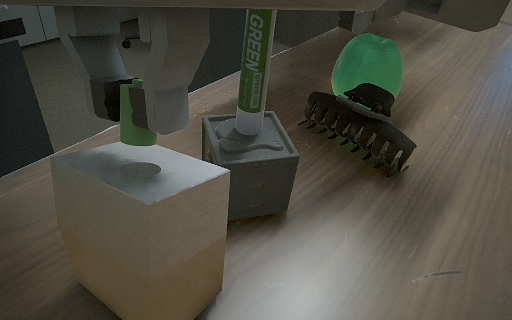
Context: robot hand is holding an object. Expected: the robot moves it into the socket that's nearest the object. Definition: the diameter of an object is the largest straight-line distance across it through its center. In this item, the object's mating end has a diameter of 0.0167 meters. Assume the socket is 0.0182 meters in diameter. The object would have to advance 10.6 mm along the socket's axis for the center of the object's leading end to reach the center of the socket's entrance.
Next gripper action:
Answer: Tilt the object's tail end 5° left and 3° closer to the camera, pivoting on its leading end. Move the object 6.4 mm closer to the camera. Then push it straight in.
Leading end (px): [138, 141]
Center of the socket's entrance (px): [139, 169]
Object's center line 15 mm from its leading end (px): [140, 108]
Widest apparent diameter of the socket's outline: 44 px
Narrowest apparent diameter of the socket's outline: 16 px
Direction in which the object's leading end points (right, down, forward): [-0.14, 0.95, 0.26]
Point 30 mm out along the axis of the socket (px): [137, 101]
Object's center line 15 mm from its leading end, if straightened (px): [137, 108]
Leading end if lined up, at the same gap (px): [139, 146]
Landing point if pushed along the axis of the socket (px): [139, 164]
